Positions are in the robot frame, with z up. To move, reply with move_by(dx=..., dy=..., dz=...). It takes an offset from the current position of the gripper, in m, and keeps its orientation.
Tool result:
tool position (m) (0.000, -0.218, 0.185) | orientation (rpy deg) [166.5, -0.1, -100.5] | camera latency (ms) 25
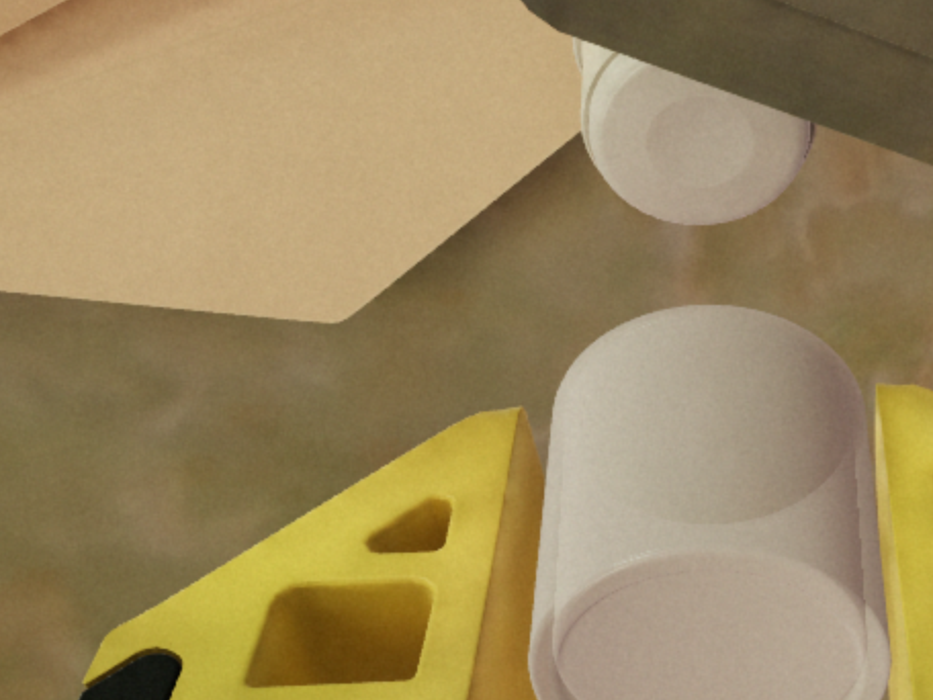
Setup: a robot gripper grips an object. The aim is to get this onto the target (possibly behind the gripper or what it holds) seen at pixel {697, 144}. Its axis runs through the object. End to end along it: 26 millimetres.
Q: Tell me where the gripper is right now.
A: (0.000, -0.218, 0.185)

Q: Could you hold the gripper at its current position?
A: move_by(dx=0.000, dy=0.000, dz=0.000)
